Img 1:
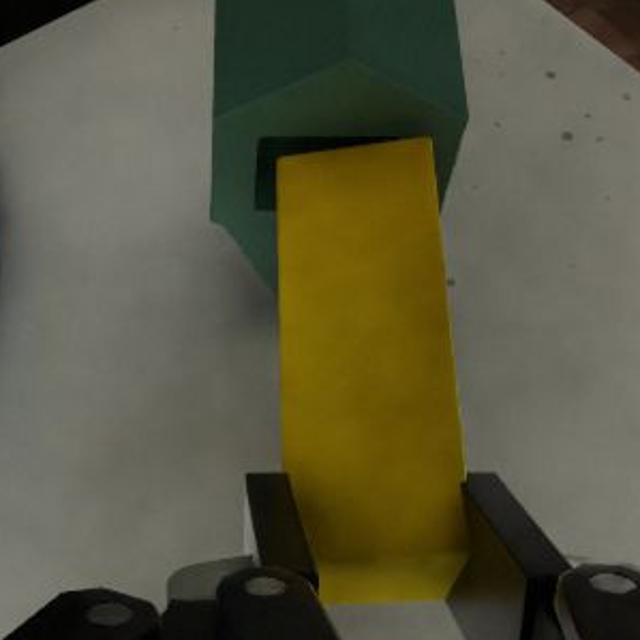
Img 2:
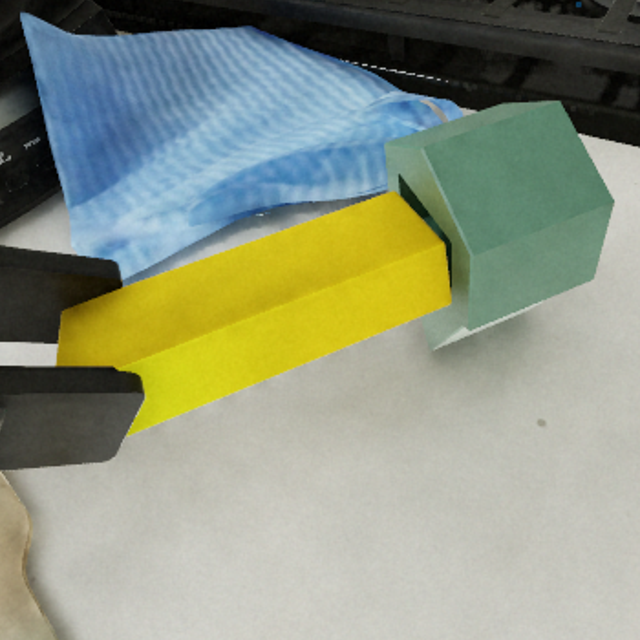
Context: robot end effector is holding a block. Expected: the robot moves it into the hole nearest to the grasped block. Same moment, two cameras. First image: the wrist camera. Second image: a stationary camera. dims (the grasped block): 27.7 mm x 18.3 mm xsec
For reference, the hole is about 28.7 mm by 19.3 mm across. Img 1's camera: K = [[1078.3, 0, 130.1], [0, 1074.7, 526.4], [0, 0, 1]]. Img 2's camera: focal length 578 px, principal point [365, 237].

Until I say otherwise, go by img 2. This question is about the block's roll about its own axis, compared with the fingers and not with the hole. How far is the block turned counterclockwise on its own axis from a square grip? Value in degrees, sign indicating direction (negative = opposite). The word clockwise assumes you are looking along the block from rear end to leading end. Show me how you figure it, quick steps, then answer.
Across its leading end, its midline runs from [418, 213] to [427, 273]
Square in the fingers, that would run from [422, 217] to [424, 268]
So it's rolled about 11° counterclockwise
=> 11
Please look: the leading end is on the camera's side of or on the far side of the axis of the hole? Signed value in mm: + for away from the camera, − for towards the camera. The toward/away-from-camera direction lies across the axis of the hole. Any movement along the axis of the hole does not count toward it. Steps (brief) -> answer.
Img 2: leading end at [423, 244], hole at [424, 233]
Img 1: leading end at [355, 180], hole at [331, 175]
Let g be the gap along the axis, d the offset away from img 2's camera, and s the offset downward in img 2
s ≈ 2.4 mm
In img 2 it looks 1.1 mm out along the axis: 0.96 g + 0.29 d = 1.1
In img 1 it looks 4.3 mm across the axis (right is positive): -0.77 d + 0.64 s = 4.3
Solving: g = 2.2 mm, d = -3.6 mm
=> -3.6
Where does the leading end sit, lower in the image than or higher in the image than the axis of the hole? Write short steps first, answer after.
Leading end at [423, 244], hole at [424, 233]
Gap along the axis ≈ 2.3 mm
Pushed straight in, it lands at [431, 241]
Its miss has a component of 9.9 px down in the image
Scale that way ≈ 4.05 px/mm
Offset = 9.9 / 4.05 = 2.4 mm
=> lower
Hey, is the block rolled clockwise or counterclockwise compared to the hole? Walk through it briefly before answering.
Across its leading end, its midline runs from [418, 213] to [427, 273]
Matched to the hole, that would run from [421, 216] to [424, 269]
So it's rolled about 11° counterclockwise
=> counterclockwise
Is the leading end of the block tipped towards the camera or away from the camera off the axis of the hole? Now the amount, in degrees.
0°
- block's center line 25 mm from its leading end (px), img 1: [361, 285]
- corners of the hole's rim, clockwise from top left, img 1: [258, 136], [417, 136], [398, 211], [253, 210]
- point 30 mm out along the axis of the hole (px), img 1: [336, 300]
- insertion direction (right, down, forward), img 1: [0.05, -0.90, 0.44]
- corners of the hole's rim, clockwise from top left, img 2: [397, 171], [451, 242], [451, 297], [402, 225]
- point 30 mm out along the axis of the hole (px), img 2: [311, 275]
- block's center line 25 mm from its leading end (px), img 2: [327, 280]
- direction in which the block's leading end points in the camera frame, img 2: [0.92, -0.34, 0.20]
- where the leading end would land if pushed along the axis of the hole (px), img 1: [354, 171]
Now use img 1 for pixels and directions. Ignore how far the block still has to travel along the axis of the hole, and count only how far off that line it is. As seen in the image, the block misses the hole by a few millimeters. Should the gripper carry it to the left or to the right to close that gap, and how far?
To the left, 4.3 mm
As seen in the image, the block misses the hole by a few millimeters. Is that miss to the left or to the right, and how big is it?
To the right, 4.3 mm
